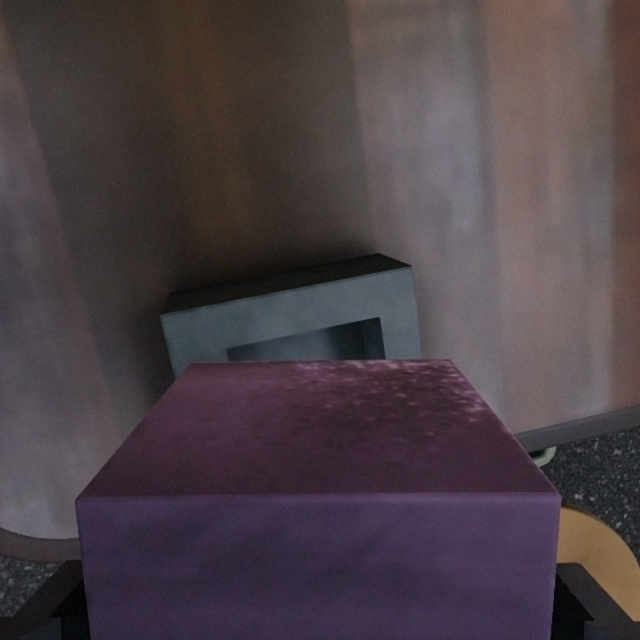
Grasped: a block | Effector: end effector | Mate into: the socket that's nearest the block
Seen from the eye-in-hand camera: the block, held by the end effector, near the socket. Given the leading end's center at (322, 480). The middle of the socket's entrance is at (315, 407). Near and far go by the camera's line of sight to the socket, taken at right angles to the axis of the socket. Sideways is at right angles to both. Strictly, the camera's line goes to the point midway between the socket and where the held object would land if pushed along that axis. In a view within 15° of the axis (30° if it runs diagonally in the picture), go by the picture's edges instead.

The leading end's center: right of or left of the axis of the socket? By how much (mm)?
Left, 5.3 mm

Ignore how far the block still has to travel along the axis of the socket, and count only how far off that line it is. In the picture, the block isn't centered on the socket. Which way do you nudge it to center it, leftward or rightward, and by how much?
Rightward, 5.3 mm

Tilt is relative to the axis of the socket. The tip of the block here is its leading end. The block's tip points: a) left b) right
b

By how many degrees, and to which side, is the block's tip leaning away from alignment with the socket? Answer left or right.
10 degrees, right

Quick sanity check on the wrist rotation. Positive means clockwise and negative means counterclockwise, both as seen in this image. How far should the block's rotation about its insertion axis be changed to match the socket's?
-8°

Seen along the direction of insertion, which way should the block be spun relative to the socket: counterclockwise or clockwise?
It should be spun counterclockwise.

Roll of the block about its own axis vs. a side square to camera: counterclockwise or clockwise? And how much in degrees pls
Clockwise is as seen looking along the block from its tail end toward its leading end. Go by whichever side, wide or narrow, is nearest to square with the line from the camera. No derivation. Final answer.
Counterclockwise, 2°

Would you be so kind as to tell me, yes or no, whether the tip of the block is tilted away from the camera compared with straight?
Yes

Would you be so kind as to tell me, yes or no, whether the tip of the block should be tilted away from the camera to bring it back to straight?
No

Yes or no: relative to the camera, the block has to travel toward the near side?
No

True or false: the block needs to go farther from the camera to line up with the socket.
True

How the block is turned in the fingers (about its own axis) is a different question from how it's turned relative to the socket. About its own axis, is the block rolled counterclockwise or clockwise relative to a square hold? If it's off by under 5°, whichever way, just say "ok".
ok
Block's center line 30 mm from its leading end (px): (320, 584)
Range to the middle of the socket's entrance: 17.9 cm
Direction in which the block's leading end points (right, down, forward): [0.01, -0.21, 0.98]
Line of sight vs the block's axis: 28°
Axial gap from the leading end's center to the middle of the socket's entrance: 67.0 mm
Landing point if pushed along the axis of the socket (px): (283, 373)
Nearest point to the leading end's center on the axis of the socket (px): (371, 530)
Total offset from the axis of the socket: 16.0 mm
